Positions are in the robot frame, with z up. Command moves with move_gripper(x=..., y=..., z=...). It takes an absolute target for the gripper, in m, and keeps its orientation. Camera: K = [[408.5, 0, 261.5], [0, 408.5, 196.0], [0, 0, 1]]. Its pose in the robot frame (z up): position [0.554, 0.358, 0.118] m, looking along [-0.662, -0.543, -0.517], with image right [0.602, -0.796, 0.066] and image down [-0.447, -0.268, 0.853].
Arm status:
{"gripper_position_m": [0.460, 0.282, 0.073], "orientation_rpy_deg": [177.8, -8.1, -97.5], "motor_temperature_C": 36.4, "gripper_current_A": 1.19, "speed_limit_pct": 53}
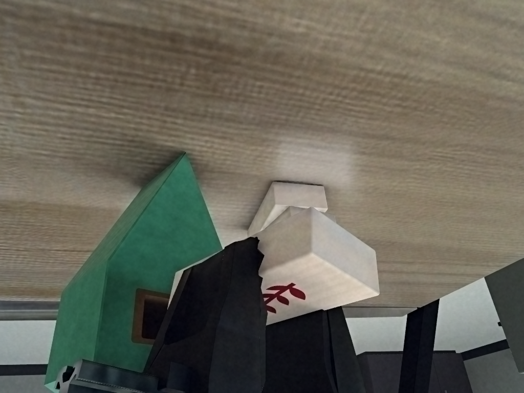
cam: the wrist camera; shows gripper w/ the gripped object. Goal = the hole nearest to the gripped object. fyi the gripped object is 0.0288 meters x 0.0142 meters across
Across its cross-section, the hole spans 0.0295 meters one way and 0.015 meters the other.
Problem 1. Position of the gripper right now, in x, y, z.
[0.460, 0.282, 0.073]
